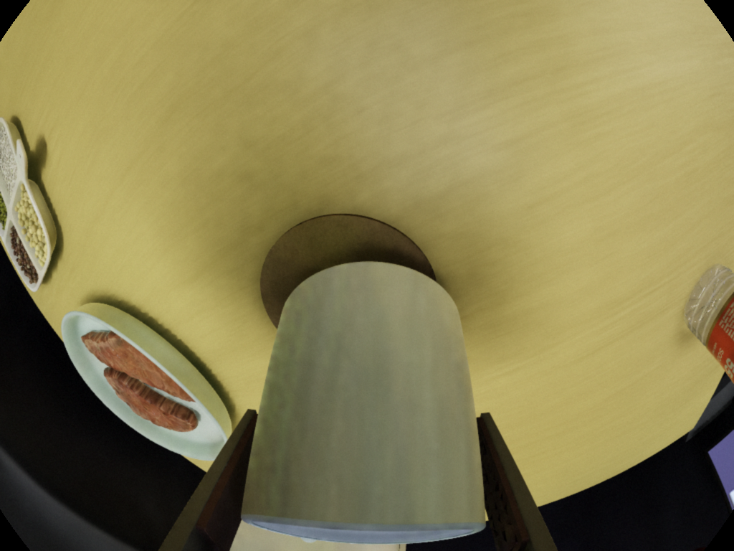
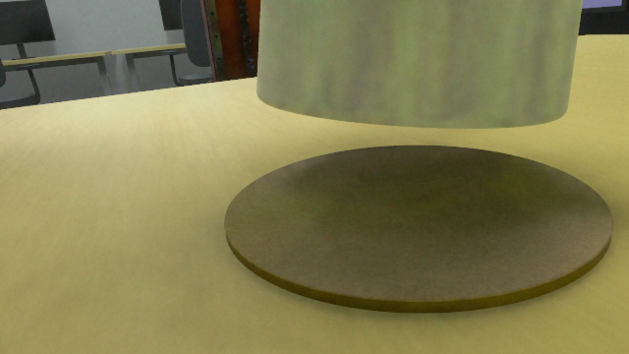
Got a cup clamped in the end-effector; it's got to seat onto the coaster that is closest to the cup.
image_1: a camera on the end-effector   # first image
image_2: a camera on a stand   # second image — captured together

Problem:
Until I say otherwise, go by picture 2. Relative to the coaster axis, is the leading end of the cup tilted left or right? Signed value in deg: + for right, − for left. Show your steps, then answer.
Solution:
Leading end at (401,102)
20 mm back along its center line: (408,31)
If it were straight, that would be at (400,31)
The difference has a component of 7.8 px right
At about 3.61 px/mm, that's 7.8 / 3.61 = 2.2 mm
Its tail end leans asin(2.2 / 20) = 6° that way, so its leading end points left
Answer: -6
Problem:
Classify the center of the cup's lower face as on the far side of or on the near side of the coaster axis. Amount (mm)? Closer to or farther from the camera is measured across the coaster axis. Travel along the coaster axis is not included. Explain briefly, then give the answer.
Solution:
Picture 2: leading end at (401,102), coaster at (401,193)
Picture 1: leading end at (370,334), coaster at (346,303)
Let g be the gap along the axis, d the offset away from picture 2's camera, and s the offset to the right in picture 2
s ≈ 0.7 mm
In picture 2 it looks 27.2 mm out along the axis: 0.93 g + 0.38 d = 27.2
In picture 1 it looks 14.8 mm across the axis (right is positive): 0.97 d + 0.23 s = 14.8
Solving: g = 23.1 mm, d = 15.1 mm
Answer: 15.1 mm to the far side
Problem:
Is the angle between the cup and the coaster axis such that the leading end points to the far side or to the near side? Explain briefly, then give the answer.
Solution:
If it were straight, the cup would be seen about 80° from end-on
It's seen about 83° from end-on
Its tail end leans 83 - 80 = 3° to the far side, so its leading end points to the near side
Answer: Near side
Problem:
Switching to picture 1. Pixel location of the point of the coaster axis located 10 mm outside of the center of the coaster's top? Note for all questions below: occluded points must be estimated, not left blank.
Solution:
(343,314)
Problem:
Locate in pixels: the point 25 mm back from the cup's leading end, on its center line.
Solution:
(368,377)
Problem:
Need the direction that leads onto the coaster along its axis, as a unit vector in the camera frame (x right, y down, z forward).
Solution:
[0.09, -0.50, 0.86]
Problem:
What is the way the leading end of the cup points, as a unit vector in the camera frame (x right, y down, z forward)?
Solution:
[0.03, -0.59, 0.81]
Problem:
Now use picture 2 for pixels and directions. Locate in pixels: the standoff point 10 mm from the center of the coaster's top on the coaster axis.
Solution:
(400,160)
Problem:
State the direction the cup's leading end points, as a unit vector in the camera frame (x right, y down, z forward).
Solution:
[-0.03, 0.95, 0.30]
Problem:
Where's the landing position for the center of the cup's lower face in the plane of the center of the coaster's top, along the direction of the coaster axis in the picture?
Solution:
(403,175)
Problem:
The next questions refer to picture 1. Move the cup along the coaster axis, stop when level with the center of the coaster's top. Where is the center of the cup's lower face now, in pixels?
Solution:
(373,306)
